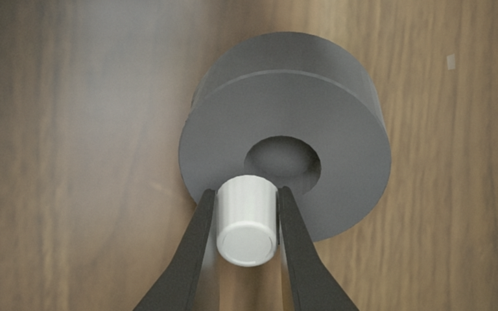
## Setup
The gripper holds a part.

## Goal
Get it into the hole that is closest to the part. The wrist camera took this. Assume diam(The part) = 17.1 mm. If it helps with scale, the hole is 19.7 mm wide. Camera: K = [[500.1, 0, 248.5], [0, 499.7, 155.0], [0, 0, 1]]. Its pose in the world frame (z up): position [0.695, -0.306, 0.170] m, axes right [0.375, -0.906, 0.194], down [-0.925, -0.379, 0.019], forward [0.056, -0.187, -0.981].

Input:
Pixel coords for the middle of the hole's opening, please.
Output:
[282, 168]
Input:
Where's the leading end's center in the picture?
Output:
[248, 200]
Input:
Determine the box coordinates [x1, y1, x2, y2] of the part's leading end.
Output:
[216, 173, 281, 224]
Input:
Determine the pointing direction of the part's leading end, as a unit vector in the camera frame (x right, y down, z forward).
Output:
[0.01, -0.56, 0.83]
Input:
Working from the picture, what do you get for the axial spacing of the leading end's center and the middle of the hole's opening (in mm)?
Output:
2.0 mm
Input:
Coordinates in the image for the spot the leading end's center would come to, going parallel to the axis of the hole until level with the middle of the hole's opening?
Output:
[249, 195]
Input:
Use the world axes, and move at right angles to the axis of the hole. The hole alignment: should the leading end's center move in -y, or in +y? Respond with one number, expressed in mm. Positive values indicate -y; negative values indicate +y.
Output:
3.8
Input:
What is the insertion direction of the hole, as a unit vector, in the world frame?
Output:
[0.60, -0.04, -0.80]
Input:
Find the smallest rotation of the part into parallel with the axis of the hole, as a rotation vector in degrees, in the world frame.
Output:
[-4, -2, -3]
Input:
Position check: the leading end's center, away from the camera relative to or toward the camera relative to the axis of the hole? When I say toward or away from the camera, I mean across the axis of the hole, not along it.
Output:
away
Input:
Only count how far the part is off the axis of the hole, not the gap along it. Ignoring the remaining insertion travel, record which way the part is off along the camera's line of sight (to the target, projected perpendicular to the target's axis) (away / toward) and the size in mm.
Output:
Away, 10.0 mm
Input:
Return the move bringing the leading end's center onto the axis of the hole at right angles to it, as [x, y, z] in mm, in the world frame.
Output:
[9.6, -3.8, 7.3]
